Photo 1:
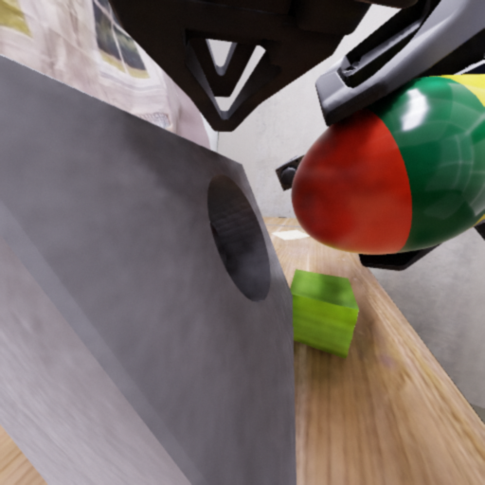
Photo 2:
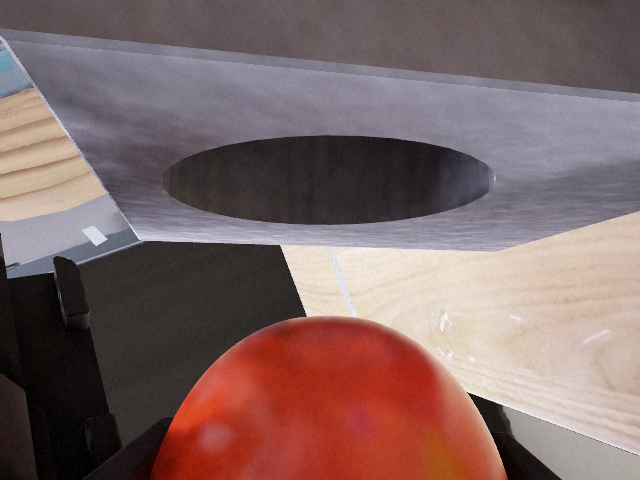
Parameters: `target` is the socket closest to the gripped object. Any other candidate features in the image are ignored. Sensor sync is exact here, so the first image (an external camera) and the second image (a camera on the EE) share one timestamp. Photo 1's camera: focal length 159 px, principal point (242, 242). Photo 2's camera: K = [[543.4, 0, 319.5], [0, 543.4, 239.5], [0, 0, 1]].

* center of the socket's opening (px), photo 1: (247, 236)
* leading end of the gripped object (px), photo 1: (294, 212)
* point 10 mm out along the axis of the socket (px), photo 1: (266, 229)
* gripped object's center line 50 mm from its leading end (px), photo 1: (425, 164)
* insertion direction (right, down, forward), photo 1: [-0.88, 0.29, 0.37]
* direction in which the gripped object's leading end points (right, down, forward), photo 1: [-0.88, 0.30, 0.37]
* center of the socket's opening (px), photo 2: (327, 193)
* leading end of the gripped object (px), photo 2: (327, 315)
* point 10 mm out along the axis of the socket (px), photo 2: (327, 242)
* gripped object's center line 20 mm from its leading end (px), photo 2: (328, 435)
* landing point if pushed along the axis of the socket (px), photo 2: (327, 180)
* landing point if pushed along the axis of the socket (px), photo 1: (250, 228)
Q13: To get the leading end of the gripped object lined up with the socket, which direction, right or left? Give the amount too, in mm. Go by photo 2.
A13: 0.0 mm
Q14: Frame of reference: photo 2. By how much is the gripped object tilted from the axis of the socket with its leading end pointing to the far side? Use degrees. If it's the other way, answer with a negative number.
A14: 0
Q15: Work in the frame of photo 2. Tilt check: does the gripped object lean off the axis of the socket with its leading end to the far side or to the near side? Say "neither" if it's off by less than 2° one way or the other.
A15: neither
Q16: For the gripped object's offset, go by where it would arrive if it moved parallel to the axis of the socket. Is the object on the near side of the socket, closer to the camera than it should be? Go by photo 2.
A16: Yes
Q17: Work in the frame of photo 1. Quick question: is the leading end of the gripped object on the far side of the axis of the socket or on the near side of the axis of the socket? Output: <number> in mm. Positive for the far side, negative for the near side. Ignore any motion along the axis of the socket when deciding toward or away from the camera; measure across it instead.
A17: +8.1
